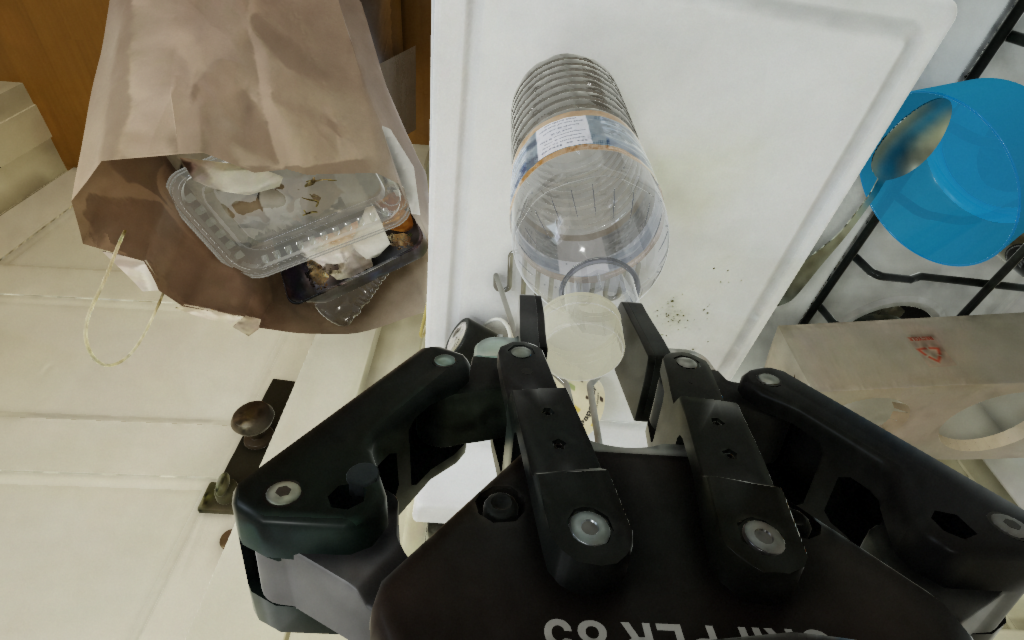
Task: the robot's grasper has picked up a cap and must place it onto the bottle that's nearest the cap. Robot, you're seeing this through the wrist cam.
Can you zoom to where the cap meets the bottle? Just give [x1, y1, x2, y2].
[510, 230, 720, 440]
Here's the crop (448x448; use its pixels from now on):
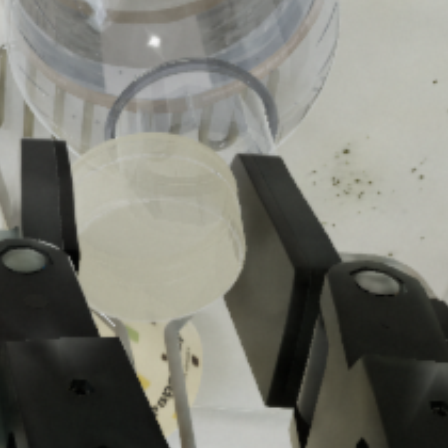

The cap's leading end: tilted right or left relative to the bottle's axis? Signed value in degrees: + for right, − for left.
0

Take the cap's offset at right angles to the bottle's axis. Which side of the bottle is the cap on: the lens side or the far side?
the lens side

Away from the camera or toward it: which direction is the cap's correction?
Away from the camera.

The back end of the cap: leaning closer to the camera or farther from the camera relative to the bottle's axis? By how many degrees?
0 deg

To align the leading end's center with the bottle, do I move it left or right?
Right

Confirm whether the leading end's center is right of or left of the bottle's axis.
Left

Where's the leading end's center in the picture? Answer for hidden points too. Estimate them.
(145, 202)

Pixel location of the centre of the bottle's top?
(199, 176)

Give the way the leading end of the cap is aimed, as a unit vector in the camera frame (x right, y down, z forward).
[0.01, -0.67, 0.74]

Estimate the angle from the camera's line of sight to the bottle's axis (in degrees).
42 deg

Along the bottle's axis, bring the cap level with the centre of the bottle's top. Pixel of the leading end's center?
(141, 172)
